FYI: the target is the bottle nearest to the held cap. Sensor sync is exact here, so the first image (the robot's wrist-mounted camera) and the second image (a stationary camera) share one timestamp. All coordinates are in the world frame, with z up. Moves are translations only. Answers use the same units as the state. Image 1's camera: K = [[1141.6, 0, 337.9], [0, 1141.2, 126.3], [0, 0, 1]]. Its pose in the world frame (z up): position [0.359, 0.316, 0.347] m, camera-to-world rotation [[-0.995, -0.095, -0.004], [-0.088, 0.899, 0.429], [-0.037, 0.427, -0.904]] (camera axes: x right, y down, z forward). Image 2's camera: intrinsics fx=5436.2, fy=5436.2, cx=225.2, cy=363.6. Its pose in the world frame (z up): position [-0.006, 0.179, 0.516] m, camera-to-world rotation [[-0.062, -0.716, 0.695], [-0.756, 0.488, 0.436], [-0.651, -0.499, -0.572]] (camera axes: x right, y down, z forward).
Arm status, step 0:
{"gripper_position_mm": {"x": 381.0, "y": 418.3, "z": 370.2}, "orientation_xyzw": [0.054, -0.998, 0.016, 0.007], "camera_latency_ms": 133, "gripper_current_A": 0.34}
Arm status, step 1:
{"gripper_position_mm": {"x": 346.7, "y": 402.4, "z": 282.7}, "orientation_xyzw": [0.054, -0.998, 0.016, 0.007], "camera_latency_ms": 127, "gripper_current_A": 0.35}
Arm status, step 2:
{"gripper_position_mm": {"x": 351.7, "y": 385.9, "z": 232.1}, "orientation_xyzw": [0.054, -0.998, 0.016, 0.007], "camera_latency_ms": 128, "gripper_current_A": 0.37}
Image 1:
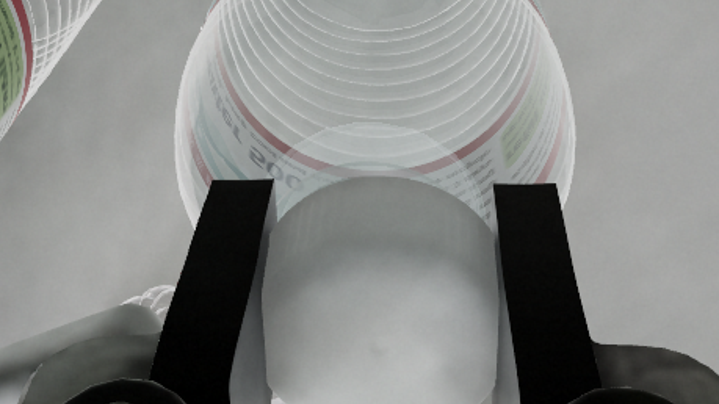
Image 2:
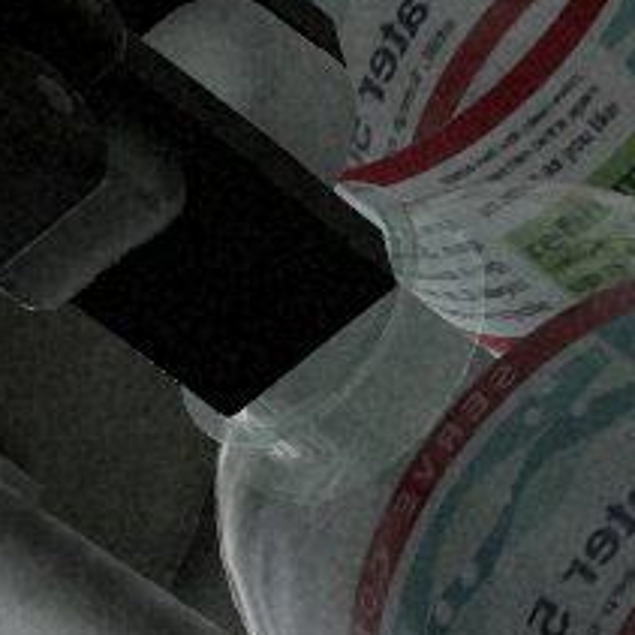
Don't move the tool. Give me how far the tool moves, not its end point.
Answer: {"x": 0.0, "y": 0.0, "z": 0.0}
